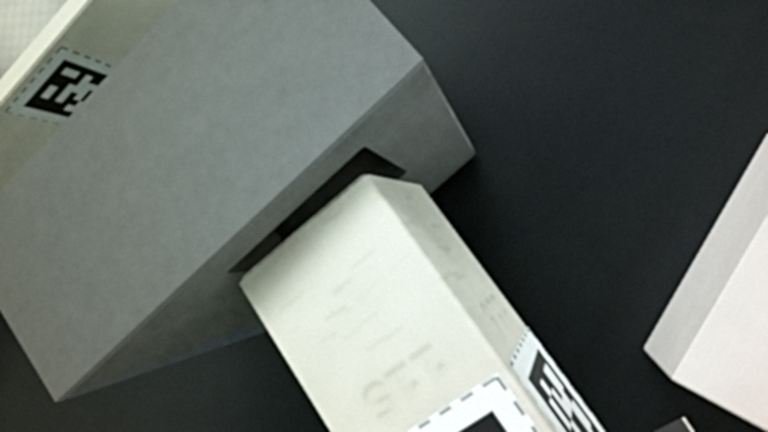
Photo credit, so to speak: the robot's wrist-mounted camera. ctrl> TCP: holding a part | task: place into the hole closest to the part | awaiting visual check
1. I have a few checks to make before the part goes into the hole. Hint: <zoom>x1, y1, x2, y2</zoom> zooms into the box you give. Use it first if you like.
<zoom>180, 22, 590, 432</zoom>
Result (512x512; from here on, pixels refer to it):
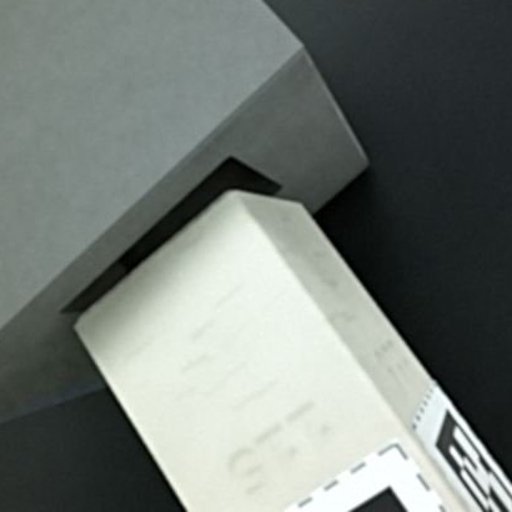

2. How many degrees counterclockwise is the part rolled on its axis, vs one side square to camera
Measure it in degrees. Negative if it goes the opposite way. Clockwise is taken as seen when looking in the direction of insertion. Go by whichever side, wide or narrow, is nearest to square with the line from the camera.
+21

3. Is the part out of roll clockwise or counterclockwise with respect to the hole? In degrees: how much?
6° counterclockwise

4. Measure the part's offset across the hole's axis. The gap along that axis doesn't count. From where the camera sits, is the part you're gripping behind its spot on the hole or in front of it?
Behind

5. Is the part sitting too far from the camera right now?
Yes

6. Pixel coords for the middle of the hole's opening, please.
[184, 242]

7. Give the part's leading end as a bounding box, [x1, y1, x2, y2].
[69, 186, 299, 324]

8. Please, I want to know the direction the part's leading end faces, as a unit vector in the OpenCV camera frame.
[-0.57, -0.80, 0.21]

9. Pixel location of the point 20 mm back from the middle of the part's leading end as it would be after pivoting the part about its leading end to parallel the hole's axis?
[278, 360]

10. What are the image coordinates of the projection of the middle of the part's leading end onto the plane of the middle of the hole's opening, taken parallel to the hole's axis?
[185, 243]
